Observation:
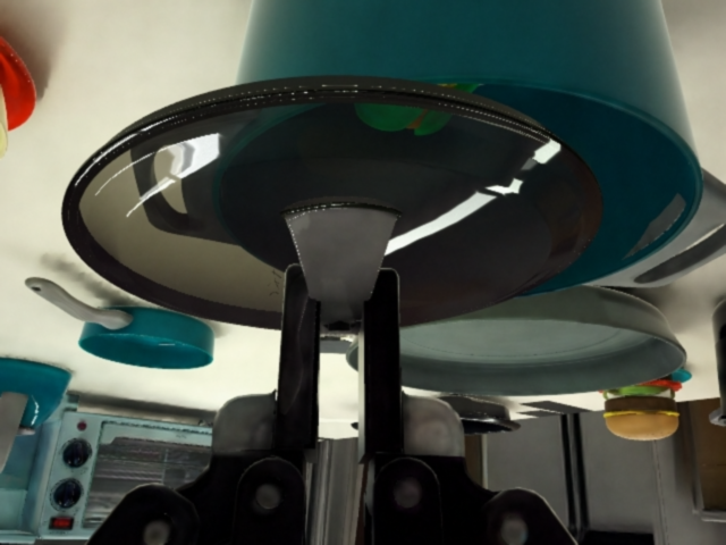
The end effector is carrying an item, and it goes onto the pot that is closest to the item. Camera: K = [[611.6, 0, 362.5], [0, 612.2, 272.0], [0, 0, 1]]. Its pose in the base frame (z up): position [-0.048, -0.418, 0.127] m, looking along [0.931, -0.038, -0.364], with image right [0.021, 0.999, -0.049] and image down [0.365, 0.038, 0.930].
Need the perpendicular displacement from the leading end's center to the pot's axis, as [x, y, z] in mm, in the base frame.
[10.6, 25.4, 0.0]

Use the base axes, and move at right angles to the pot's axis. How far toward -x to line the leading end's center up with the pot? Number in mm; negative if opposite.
-10.6

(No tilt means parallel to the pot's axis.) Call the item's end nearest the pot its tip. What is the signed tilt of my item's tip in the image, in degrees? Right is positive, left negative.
-4.9°

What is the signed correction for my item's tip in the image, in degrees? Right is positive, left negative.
4.9°

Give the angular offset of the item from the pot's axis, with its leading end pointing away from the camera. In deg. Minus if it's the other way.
1.3

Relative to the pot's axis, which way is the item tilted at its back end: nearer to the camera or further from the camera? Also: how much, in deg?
Nearer, 1.3°

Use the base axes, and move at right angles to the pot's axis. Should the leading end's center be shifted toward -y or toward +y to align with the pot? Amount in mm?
+y, 25.4 mm

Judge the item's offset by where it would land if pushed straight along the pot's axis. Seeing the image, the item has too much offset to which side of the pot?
The left

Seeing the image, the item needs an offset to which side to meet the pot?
The right

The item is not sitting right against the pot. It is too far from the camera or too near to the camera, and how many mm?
Too near to the camera, by 10.8 mm.

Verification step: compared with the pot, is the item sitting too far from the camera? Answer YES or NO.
NO

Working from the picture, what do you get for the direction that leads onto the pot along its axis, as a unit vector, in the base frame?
[0.00, 0.00, -1.00]

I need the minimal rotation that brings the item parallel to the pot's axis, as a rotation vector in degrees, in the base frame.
[5, 1, 0]

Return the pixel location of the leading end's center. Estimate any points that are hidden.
(337, 236)

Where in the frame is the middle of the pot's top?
(444, 229)

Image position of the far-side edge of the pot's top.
(429, 303)

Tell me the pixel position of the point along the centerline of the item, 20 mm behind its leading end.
(339, 320)

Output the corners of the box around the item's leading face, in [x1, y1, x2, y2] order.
[79, 72, 584, 314]

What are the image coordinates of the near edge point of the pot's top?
(477, 77)

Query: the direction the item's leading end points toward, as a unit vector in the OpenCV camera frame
[-0.04, -0.92, 0.39]

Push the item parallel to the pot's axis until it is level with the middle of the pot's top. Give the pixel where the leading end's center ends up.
(339, 206)

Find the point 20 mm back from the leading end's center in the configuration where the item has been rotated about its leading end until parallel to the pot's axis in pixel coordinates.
(331, 320)
